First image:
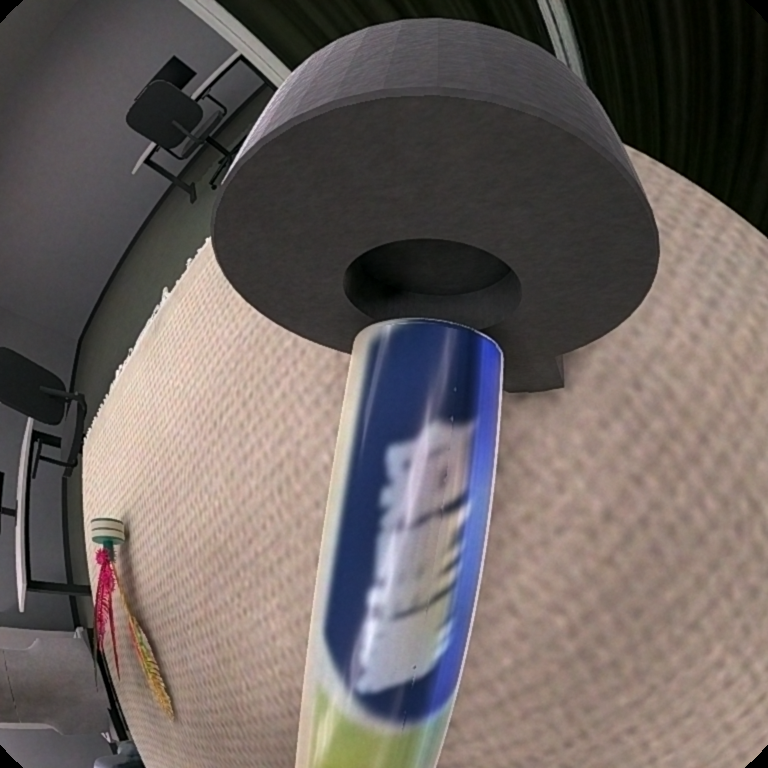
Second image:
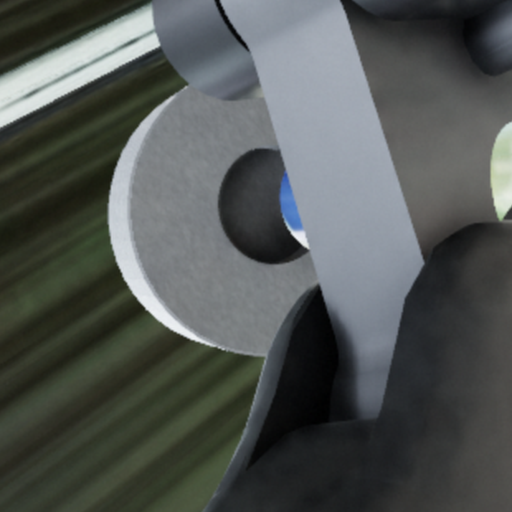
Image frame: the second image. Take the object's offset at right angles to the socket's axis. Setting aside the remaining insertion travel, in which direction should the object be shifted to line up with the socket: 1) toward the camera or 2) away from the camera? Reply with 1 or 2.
1

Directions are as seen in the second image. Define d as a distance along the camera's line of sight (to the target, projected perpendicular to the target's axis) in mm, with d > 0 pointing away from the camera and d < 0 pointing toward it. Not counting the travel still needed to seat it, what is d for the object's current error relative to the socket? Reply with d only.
18.0

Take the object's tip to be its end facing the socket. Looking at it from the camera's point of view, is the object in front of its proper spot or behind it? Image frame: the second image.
behind

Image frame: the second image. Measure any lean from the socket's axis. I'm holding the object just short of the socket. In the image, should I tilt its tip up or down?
Down
